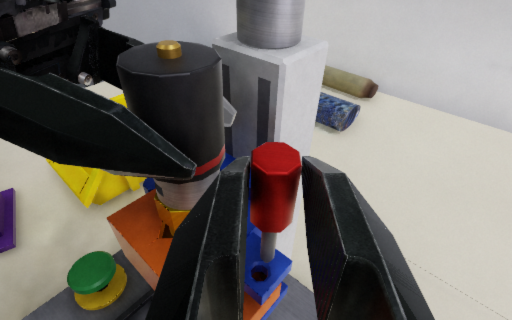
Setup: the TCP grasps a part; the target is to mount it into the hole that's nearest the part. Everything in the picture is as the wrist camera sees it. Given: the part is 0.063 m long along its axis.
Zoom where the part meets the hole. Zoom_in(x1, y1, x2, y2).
zoom_in(210, 200, 310, 300)
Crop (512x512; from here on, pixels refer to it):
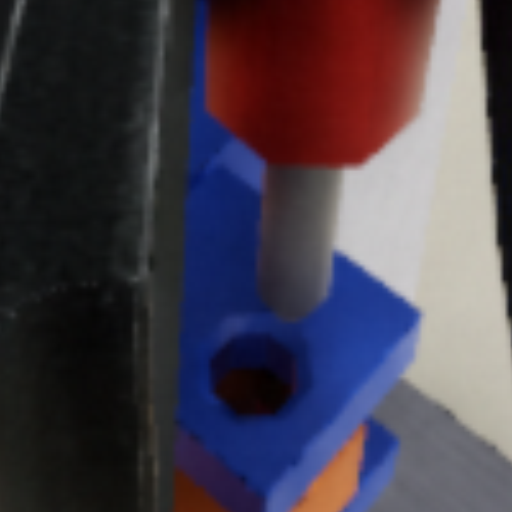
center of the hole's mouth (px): (254, 366)
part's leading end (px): (290, 310)
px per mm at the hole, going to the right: 11.7
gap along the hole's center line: 1.2 mm
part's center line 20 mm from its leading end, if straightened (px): (301, 171)
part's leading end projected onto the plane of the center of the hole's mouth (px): (289, 317)

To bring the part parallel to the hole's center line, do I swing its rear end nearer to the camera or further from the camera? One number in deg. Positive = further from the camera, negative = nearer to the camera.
3

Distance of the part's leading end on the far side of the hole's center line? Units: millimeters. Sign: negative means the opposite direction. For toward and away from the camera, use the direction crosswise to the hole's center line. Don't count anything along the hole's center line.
4.9

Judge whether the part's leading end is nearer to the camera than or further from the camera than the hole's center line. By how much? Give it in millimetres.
further, 4.9 mm
